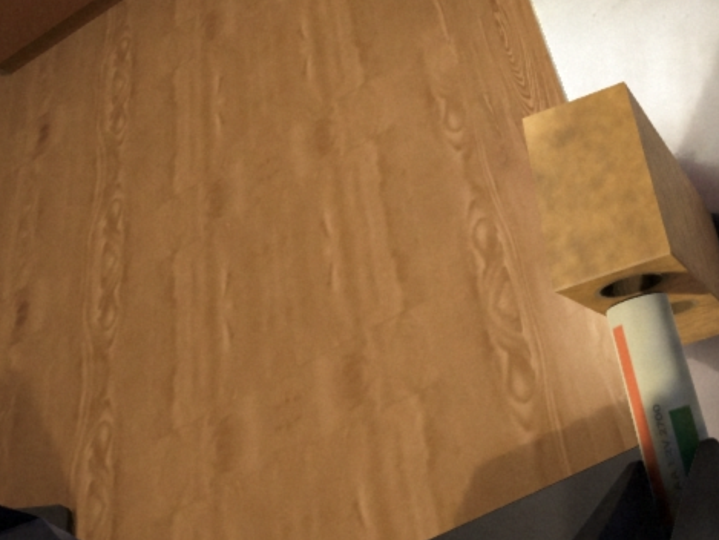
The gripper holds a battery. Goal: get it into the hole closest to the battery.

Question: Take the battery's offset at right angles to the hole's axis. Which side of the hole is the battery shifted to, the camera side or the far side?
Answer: The camera side, 3.7 mm.
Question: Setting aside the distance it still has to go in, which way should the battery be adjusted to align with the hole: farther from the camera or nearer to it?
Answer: Farther
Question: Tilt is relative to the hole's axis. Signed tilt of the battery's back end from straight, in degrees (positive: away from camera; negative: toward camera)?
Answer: +3°
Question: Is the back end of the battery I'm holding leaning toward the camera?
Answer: No.
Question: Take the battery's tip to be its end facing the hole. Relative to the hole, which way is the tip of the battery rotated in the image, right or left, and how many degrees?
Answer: Left, 2 degrees
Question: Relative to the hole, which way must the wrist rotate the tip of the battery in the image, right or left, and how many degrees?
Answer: Right, 2 degrees
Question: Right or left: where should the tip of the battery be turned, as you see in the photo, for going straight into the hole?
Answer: right
